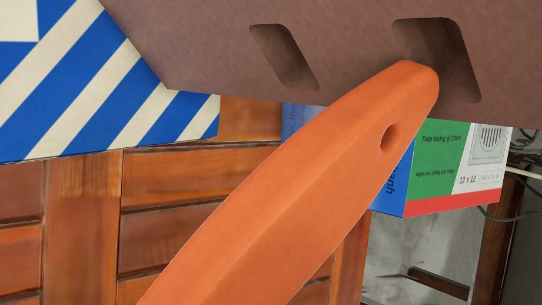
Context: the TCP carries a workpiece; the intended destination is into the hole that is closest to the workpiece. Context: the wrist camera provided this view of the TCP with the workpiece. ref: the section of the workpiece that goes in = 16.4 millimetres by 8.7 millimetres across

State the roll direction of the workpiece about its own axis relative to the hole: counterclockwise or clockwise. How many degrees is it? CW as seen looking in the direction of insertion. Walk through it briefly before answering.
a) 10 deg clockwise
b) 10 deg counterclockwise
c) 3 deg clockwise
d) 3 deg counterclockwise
Across its leading end, its midline runs from (408,67) to (442,79)
Matched to the hole, that would run from (409,70) to (442,76)
So it's rolled about 10° clockwise
Answer: a
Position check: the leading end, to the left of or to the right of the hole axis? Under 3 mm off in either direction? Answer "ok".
ok
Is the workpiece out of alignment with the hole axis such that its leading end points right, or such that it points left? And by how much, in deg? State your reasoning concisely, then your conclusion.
Leading end at (425,73)
50 mm back along its center line: (240,271)
If it were straight, that would be at (277,295)
The difference has a component of 45.6 px left
At about 6.24 px/mm, that's 45.6 / 6.24 = 7.3 mm
Its rear end leans asin(7.3 / 50) = 8° that way, so its leading end points right
Answer: Right, 8 deg
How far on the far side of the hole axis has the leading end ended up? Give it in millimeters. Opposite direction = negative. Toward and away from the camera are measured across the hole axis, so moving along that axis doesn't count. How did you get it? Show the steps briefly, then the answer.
Leading end at (425,73), hole at (436,62)
Gap along the axis ≈ 1.3 mm
Pushed straight in, it lands at (428,68)
Its miss has a component of 9.1 px to the far side
Scale that way ≈ 3.65 px/mm
Offset = 9.1 / 3.65 = 2.5 mm
Answer: 2.5
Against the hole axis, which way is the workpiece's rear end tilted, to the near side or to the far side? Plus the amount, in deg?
Far side, 6 deg
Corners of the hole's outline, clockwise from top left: (387,19), (455,16), (484,104), (421,99)
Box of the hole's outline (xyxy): [387, 16, 484, 104]
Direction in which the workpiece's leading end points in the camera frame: [0.69, -0.70, 0.18]
